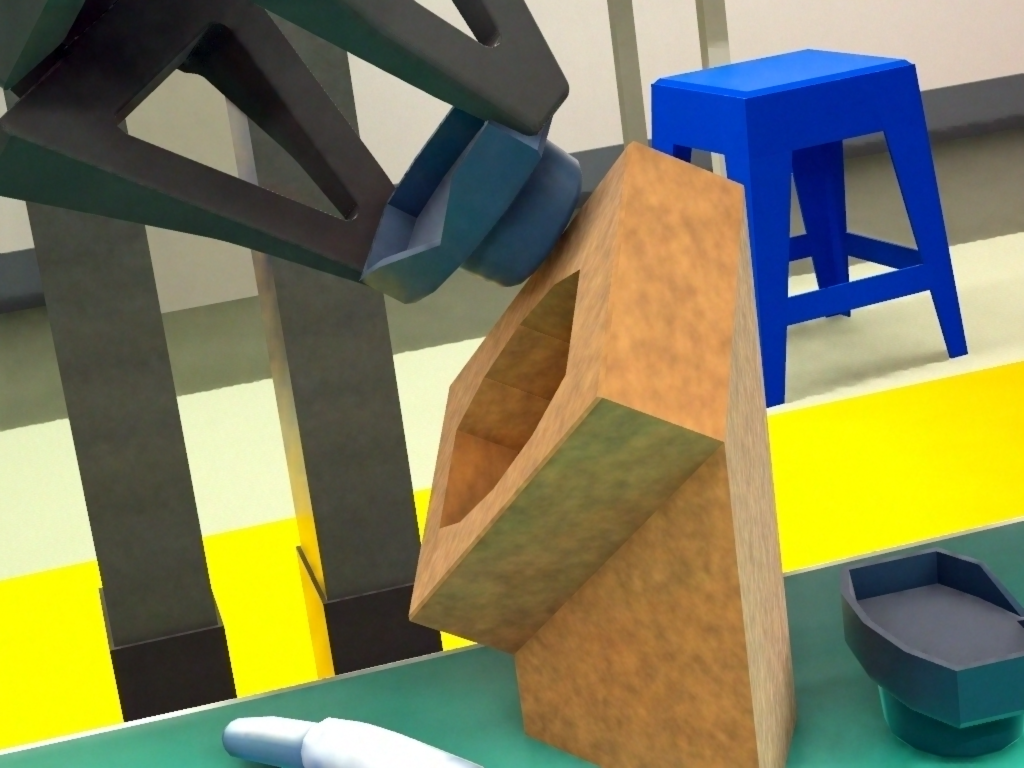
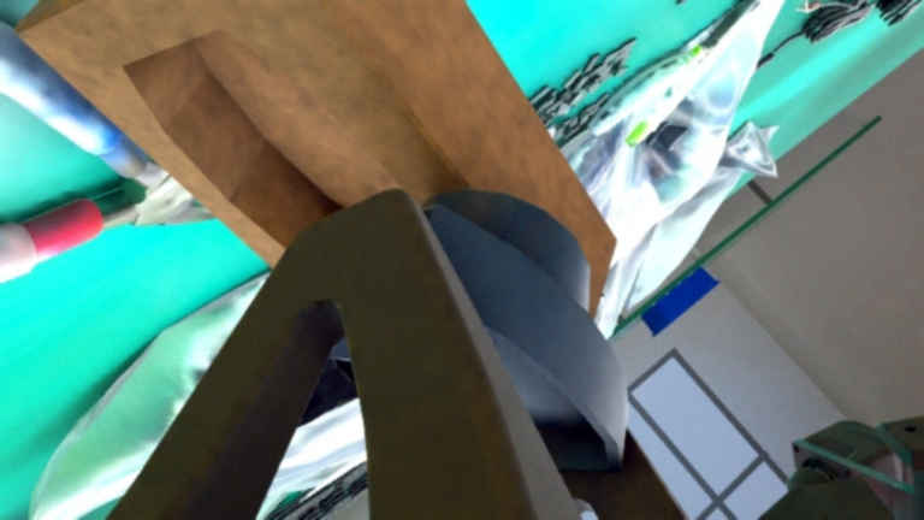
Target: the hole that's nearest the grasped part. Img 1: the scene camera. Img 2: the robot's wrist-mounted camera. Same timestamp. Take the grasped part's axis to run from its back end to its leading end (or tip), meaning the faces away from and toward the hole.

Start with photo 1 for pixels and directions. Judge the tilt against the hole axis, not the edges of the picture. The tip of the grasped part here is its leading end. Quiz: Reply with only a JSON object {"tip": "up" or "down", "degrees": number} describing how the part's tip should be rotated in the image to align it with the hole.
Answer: {"tip": "up", "degrees": 7}
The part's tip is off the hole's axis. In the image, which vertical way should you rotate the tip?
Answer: Up
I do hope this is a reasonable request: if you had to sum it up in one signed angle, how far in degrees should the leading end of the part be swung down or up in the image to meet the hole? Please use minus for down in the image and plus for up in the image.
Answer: +7°
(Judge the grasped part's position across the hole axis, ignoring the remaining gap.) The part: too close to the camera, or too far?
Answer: Too far
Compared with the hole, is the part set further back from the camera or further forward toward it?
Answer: Further back
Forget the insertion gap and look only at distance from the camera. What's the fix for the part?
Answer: Move it toward the camera.
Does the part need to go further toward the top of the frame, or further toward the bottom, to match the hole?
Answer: Further toward the bottom
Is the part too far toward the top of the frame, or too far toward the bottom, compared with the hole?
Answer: Too far toward the top
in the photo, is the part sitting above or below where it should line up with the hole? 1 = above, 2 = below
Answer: 1
